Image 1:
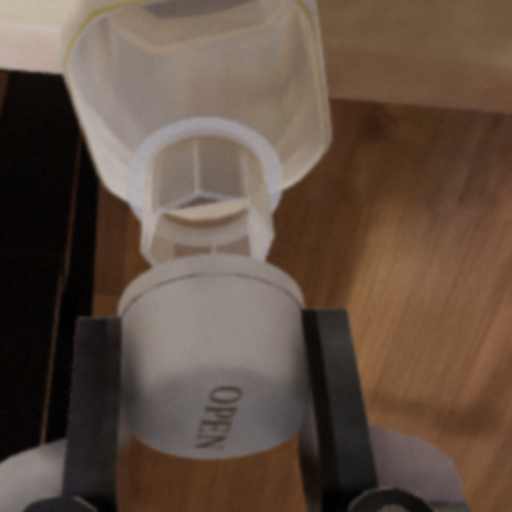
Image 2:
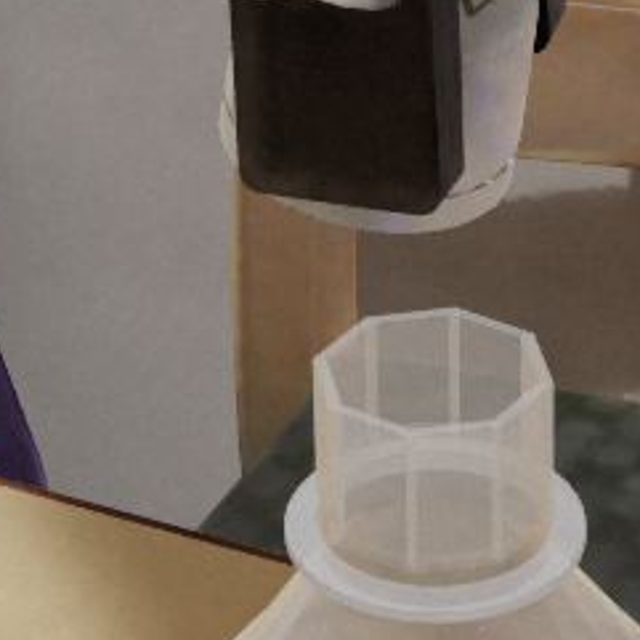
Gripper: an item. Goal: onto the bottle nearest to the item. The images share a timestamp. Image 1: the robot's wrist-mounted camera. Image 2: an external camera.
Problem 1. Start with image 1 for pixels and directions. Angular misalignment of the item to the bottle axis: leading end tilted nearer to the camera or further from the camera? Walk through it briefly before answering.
Leading end at (210, 310)
20 mm back along its center line: (216, 414)
If it were straight, that would be at (214, 399)
The difference has a component of 16.7 px further from the camera
At about 4.29 px/mm, that's 16.7 / 4.29 = 3.9 mm
Its back end leans asin(3.9 / 20) = 11° that way, so its leading end points nearer to the camera
Final answer: Nearer

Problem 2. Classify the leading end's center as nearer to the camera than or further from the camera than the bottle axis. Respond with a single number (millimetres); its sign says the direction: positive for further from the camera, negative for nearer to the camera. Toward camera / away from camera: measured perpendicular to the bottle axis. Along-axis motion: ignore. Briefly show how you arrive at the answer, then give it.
Image 1: leading end at (210, 310), bottle at (206, 244)
Image 2: leading end at (365, 146), bottle at (432, 371)
Let g be the gap along the axis, d the offset away from image 1's camera, and s the offset to the right in image 1
s ≈ 0.2 mm
In image 1 it looks 11.1 mm out along the axis: 0.63 g + 0.78 d = 11.1
In image 2 it looks 23.4 mm out along the axis: 0.84 g - 0.16 d + 0.52 s = 23.4
Solving: g = 26.4 mm, d = -7.1 mm
Final answer: -7.1
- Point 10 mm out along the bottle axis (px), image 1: (208, 278)
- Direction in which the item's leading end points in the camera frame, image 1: [-0.03, -0.83, 0.56]
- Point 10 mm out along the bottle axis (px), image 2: (431, 291)
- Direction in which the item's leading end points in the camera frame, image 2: [-0.13, 0.81, 0.58]
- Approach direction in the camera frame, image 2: [0.05, 0.85, 0.53]
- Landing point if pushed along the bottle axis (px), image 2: (369, 360)
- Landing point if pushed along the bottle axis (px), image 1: (206, 215)

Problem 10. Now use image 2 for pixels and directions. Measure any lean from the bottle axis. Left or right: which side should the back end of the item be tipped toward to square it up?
Left

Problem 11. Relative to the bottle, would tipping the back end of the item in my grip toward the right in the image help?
No
